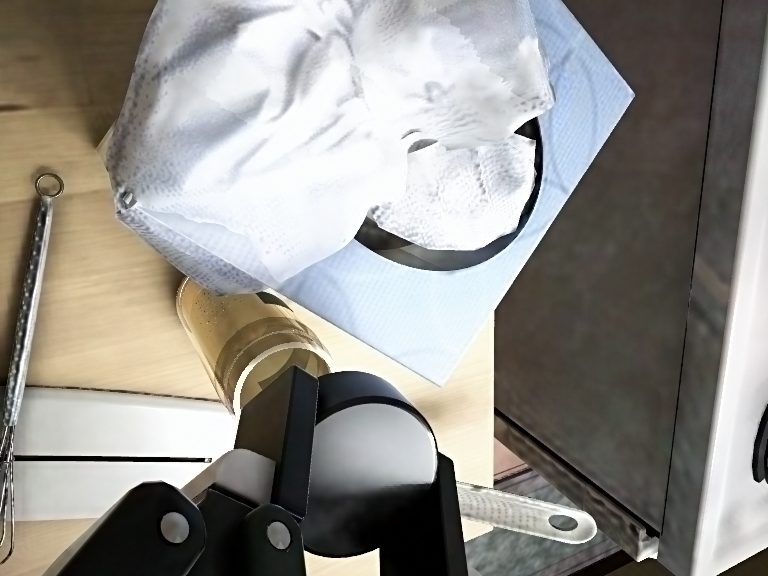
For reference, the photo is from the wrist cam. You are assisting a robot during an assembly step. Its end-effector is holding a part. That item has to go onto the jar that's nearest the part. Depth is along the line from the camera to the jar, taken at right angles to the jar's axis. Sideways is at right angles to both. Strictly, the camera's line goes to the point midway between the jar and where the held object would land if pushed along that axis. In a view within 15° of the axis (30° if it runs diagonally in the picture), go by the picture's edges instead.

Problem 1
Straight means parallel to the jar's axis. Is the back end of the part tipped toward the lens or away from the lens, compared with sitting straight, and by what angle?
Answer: Toward the lens, 4.5°

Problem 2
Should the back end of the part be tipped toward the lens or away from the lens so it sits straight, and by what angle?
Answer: Away from the lens, 4.5°

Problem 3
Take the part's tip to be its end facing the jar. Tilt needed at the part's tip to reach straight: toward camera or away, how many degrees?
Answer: Toward, 4.5°

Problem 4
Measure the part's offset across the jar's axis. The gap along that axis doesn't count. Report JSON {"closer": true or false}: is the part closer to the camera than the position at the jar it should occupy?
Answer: {"closer": true}
